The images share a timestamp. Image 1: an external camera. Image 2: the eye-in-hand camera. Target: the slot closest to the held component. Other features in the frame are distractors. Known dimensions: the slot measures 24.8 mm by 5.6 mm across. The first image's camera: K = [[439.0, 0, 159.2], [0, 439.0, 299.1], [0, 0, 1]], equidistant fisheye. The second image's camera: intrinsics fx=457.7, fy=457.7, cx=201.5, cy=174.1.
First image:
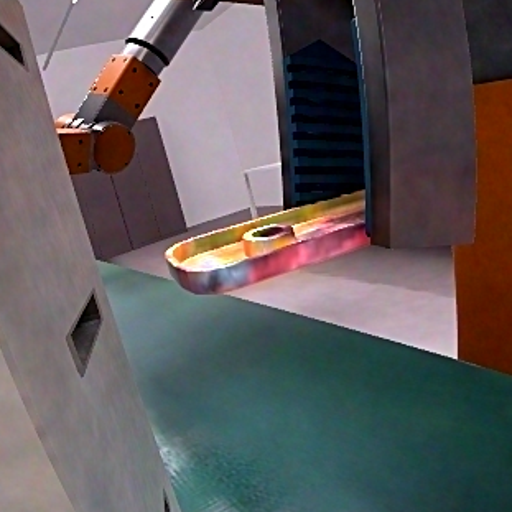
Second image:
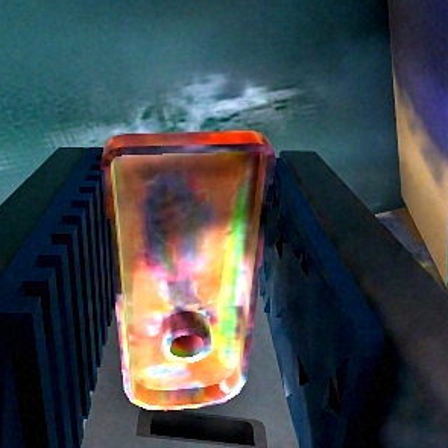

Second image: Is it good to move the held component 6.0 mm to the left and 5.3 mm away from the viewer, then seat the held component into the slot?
No. That move goes the wrong way. Swing the held component's rear end 9° to the right and 3° away from the viewer, pivoting on its leading end. Roll it 6° clockwise, as seen from its rear end. Move the held component 6.0 mm to the right and 5.3 mm away from the viewer. Then slide it straight in.

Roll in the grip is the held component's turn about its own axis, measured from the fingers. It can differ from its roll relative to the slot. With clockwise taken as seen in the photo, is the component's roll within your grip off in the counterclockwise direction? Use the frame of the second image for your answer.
Yes

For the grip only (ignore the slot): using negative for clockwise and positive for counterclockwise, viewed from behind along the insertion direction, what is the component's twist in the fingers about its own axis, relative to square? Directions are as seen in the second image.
5°
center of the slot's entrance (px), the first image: (88,325)
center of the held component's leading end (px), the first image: (173,274)
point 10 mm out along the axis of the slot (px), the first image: (143,310)
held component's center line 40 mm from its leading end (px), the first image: (351,218)
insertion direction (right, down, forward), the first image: [-0.96, 0.27, 0.06]
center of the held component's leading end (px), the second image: (184,397)
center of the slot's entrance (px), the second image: (202,428)
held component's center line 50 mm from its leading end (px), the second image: (187,206)
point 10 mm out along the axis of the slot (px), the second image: (211,404)
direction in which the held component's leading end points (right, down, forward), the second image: [-0.03, 0.84, 0.54]
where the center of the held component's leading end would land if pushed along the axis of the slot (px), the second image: (171,438)
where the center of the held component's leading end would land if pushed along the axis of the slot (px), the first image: (88,298)
